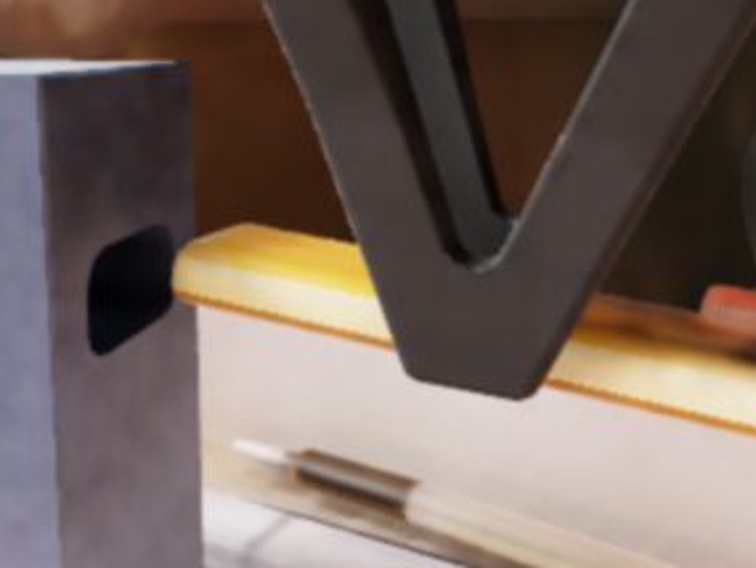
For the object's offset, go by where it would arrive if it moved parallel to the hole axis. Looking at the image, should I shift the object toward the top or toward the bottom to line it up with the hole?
Shift it toward the bottom of the image.
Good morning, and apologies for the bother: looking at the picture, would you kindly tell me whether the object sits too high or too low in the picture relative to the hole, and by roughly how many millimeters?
Too high, by 4.2 mm
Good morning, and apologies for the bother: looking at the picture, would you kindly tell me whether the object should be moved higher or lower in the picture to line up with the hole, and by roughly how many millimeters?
Lower, by 4.2 mm
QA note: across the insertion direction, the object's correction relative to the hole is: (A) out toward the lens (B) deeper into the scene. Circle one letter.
A
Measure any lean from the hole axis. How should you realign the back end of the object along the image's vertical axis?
Tilt it up
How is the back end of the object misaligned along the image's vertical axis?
Tilted down
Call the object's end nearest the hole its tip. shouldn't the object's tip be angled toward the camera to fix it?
yes
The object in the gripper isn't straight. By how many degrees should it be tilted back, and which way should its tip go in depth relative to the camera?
2.5°, tip toward the camera
